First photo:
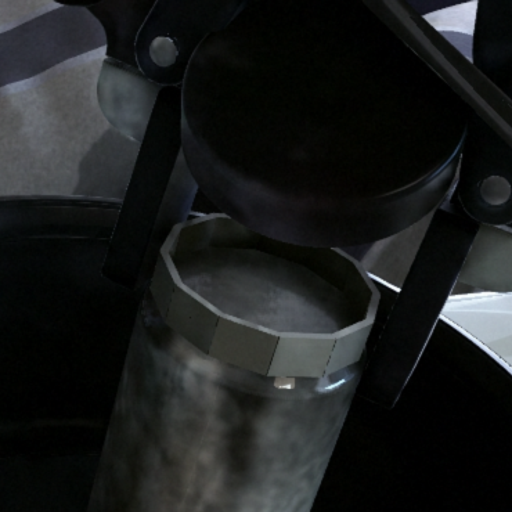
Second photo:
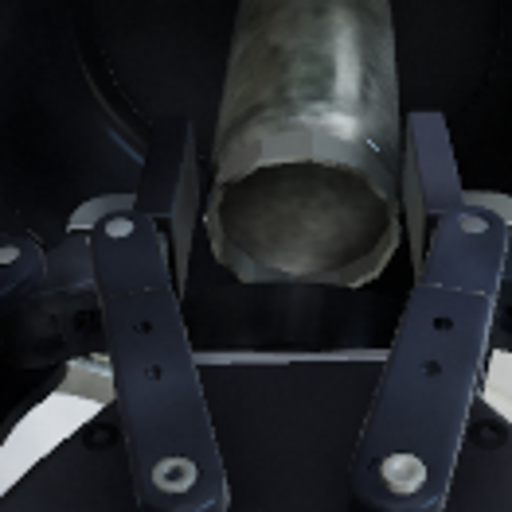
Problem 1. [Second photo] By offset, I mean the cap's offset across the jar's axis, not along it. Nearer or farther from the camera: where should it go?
farther
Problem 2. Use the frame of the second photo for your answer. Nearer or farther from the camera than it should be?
nearer
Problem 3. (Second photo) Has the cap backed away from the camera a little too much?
No
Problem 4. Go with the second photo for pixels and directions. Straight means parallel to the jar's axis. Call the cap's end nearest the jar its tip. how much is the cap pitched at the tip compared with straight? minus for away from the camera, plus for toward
+26°
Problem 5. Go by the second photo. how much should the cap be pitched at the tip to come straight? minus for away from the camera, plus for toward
-26°
